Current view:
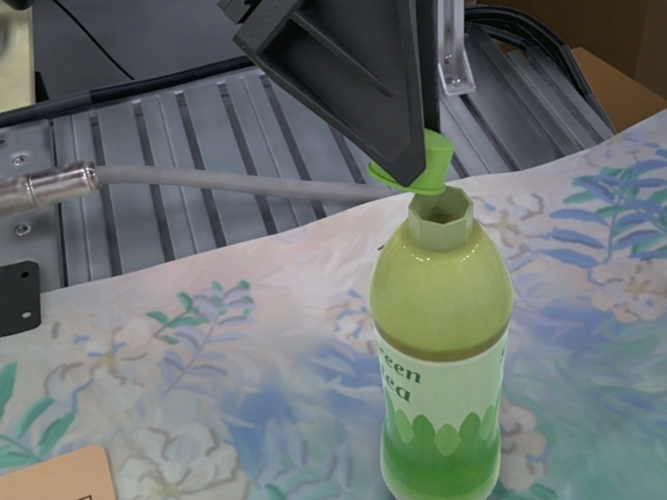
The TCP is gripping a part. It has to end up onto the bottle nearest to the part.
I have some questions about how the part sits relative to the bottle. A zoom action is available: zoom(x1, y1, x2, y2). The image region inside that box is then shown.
zoom(270, 60, 520, 310)
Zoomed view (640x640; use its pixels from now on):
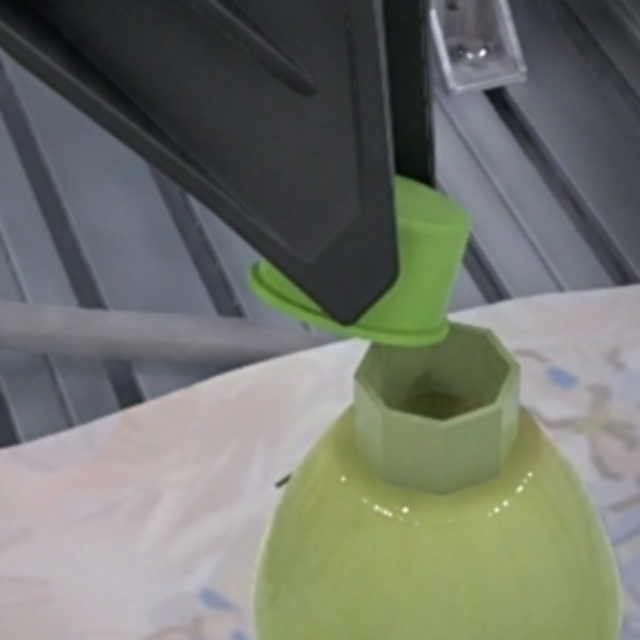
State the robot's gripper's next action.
Tilt the part's top 16° left and 24° to the near side, pivoting on its leading end. Move the part 14.3 mm right and 4.5 mm to the near side. Then push it straight on.
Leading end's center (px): [346, 305]
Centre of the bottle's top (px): [436, 371]
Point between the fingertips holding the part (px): [397, 275]
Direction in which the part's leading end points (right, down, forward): [-0.24, 0.90, 0.37]
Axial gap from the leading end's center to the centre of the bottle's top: 10.5 mm
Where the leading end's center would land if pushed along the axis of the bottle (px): [348, 353]
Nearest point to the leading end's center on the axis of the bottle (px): [437, 322]
